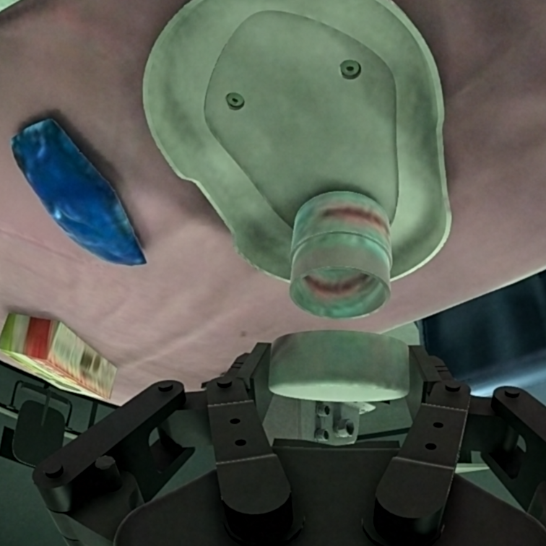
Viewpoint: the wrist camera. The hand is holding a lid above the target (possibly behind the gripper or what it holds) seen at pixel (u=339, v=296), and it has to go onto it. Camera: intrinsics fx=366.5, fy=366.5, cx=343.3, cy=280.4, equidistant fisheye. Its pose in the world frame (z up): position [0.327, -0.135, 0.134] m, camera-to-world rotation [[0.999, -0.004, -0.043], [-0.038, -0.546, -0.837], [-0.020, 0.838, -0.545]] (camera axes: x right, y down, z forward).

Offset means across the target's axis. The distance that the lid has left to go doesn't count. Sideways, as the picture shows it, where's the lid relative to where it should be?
Too far right
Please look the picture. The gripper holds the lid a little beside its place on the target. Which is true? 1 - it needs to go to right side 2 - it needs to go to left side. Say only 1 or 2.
2
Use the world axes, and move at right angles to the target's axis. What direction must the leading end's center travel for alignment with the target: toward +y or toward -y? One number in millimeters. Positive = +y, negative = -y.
-1.9
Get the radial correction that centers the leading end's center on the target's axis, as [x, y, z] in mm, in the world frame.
[-0.8, -1.9, 0.0]
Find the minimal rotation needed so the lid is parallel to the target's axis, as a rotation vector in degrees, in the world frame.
[-9, 1, 0]
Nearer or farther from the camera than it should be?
nearer
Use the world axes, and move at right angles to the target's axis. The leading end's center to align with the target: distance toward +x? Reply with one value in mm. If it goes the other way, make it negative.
-0.8
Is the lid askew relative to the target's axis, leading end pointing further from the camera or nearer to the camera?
Nearer
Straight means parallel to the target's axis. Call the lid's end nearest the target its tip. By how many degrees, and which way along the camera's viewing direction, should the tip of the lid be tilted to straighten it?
8.9° away from the camera
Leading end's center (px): (340, 348)
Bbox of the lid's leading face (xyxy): [271, 329, 408, 362]
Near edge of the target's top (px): (340, 266)
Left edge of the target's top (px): (288, 294)
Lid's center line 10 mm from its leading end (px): (339, 372)
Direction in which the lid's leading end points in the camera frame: [0.03, -0.91, 0.41]
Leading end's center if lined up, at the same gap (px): (338, 350)
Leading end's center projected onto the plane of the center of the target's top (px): (341, 294)
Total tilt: 8.9°
